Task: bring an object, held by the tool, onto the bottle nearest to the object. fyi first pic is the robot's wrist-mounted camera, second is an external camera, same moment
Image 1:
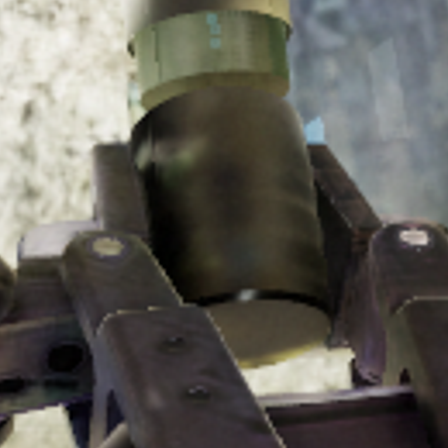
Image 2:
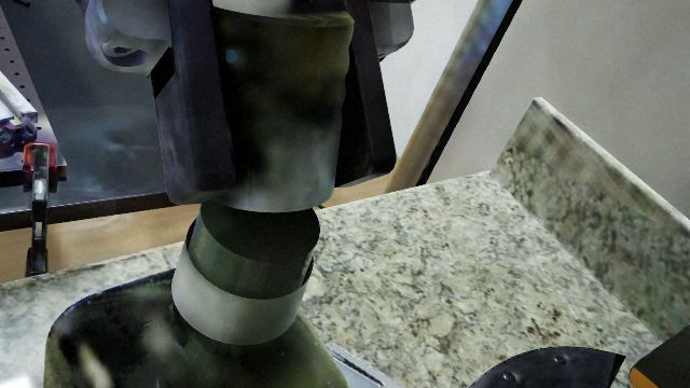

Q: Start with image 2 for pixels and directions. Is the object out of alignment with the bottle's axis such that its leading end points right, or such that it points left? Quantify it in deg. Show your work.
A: Leading end at [263, 182]
30 mm back along its center line: [274, 44]
If it were straight, that would be at [301, 65]
The difference has a component of 33.7 px left
At about 5.18 px/mm, that's 33.7 / 5.18 = 6.5 mm
Its rear end leans asin(6.5 / 30) = 13° that way, so its leading end points right
=> 13° right

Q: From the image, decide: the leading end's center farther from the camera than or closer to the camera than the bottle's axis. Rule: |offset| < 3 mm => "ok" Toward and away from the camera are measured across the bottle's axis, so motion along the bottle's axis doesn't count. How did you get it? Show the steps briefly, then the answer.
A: Image 2: leading end at [263, 182], bottle at [262, 217]
Image 1: leading end at [215, 140], bottle at [215, 96]
Let g be the gap along the axis, d the offset away from image 2's camera, and s the offset to the right in image 2
s ≈ -2.0 mm
In image 2 it looks 7.4 mm out along the axis: 0.75 g + 0.67 d + 0.01 s = 7.4
In image 1 it looks 7.7 mm out along the axis: 0.96 g - 0.21 d + 0.2 s = 7.7
Solving: g = 8.7 mm, d = 1.3 mm
=> ok

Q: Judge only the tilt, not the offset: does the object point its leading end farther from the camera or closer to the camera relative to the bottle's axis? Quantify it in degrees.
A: 16° closer
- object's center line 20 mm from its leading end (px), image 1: [227, 241]
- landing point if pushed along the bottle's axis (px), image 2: [254, 211]
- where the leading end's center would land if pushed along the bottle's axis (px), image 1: [211, 92]
